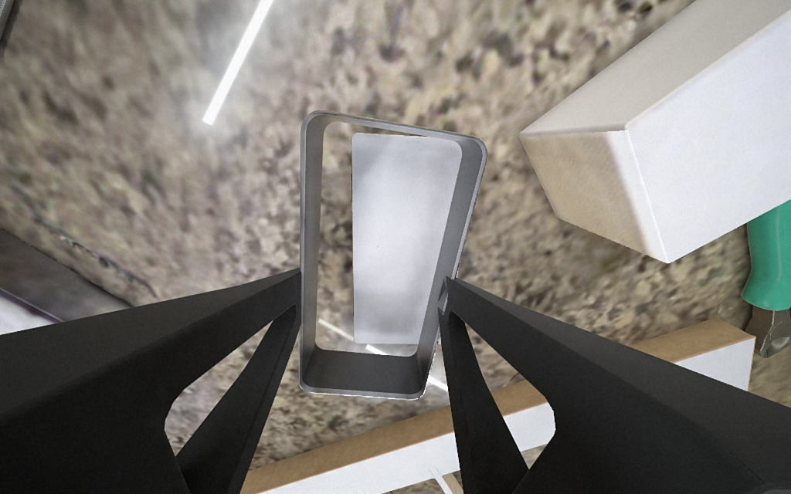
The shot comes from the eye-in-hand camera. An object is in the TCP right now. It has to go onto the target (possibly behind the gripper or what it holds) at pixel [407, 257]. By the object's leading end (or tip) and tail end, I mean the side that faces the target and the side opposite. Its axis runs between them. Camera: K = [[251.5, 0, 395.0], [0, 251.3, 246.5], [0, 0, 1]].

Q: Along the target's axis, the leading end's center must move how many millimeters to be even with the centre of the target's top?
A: 6.9 mm
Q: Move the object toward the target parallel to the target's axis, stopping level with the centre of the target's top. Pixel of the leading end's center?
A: x=378, y=254
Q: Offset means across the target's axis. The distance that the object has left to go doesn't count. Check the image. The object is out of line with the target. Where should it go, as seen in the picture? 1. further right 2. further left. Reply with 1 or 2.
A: 1
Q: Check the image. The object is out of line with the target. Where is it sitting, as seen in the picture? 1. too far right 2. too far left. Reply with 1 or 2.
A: 2
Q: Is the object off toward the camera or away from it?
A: toward
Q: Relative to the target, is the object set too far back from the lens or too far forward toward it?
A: Too far forward toward the lens, 2.3 mm.
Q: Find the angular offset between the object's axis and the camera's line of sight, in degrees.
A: 25°
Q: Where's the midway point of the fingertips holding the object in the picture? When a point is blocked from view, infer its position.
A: x=376, y=286
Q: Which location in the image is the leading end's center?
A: x=378, y=261
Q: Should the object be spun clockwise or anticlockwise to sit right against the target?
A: anticlockwise
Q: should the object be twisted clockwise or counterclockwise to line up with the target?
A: counterclockwise
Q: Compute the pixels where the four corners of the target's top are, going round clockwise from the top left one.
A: x=350, y=131, x=481, y=139, x=446, y=345, x=352, y=344
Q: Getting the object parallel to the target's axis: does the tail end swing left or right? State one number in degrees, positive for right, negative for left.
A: 0
